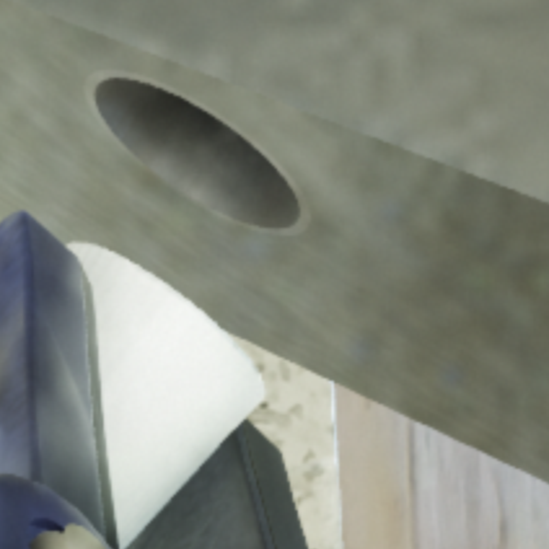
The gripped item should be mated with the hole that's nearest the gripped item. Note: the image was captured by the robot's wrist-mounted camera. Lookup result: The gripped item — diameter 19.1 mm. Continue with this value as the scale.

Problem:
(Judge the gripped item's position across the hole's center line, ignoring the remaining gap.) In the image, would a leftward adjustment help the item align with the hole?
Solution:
Yes
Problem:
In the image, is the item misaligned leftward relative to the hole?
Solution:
No
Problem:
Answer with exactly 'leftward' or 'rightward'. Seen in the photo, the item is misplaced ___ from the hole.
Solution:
rightward
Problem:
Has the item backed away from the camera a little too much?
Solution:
No
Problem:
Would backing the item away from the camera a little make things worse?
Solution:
No
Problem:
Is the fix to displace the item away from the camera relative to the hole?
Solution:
Yes
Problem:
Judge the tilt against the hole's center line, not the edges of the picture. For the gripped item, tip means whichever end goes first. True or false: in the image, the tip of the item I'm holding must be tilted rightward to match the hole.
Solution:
False
